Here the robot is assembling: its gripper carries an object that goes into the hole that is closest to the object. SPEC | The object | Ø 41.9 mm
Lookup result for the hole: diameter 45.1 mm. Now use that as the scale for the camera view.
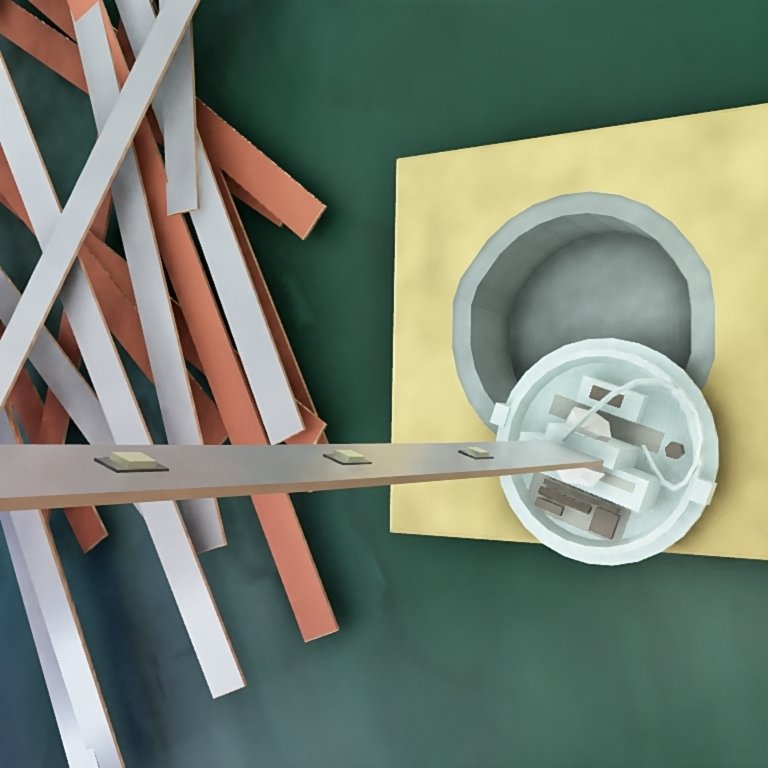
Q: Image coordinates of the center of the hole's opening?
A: [574, 327]

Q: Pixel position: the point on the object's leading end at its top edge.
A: [623, 340]

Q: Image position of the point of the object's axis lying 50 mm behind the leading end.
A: [497, 455]

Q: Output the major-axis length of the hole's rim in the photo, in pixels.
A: 232 px

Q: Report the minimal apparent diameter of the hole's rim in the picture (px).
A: 218 px

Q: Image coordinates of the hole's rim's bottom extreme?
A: [554, 444]

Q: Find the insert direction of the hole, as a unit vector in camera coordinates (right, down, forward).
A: [0.51, 0.06, 0.86]

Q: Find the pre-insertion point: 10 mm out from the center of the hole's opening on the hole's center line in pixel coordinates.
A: [555, 322]

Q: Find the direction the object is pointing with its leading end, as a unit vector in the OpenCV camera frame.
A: [0.50, 0.04, 0.86]

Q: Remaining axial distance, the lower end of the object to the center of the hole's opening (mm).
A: 3.1 mm

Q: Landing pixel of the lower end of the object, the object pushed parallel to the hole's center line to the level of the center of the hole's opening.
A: [609, 450]

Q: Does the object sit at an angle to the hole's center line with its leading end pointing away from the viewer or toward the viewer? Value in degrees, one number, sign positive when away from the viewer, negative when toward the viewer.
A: 1

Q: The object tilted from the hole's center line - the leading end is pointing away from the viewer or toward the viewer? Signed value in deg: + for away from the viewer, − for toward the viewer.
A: 1

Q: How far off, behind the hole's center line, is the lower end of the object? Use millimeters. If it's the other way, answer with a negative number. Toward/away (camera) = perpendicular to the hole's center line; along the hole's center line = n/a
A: -11.1

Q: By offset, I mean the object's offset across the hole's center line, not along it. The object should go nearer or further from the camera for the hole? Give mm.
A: Further, 11.1 mm.

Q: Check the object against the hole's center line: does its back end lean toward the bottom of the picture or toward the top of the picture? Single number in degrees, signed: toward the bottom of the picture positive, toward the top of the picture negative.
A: 1
